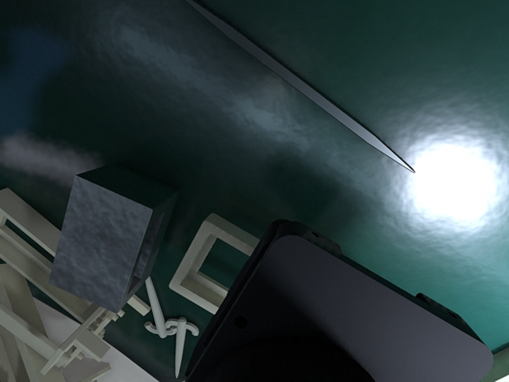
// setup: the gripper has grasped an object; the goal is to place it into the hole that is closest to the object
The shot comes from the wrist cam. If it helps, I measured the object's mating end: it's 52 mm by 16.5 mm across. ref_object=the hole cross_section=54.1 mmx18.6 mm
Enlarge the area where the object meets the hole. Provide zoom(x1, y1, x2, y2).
zoom(80, 120, 290, 330)
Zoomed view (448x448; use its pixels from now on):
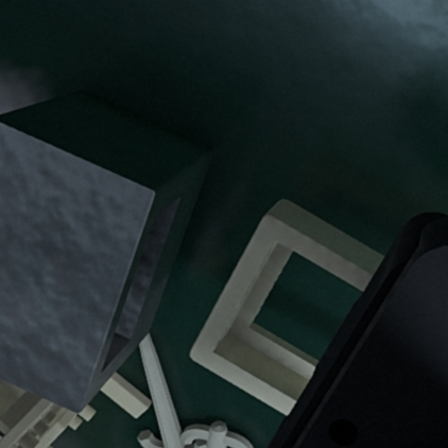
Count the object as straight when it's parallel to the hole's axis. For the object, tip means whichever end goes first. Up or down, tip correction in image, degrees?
Down 6°
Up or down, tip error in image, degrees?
Up 6°
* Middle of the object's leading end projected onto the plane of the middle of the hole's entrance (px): (159, 242)
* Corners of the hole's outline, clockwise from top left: (154, 218), (181, 196), (130, 340), (100, 373)
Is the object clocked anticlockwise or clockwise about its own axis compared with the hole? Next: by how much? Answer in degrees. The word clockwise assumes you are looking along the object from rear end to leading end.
3° clockwise
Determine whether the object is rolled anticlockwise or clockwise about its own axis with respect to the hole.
Clockwise
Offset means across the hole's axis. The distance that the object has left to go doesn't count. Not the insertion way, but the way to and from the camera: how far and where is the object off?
5 mm too close to the camera
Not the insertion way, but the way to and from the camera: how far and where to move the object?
5 mm farther from the camera
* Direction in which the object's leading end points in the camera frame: [-0.86, -0.50, 0.02]
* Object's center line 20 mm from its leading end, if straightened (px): (296, 303)
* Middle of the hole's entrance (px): (141, 284)
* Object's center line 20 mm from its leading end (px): (292, 310)
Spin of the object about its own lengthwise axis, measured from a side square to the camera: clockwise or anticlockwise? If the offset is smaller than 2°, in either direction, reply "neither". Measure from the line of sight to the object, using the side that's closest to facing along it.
Anticlockwise
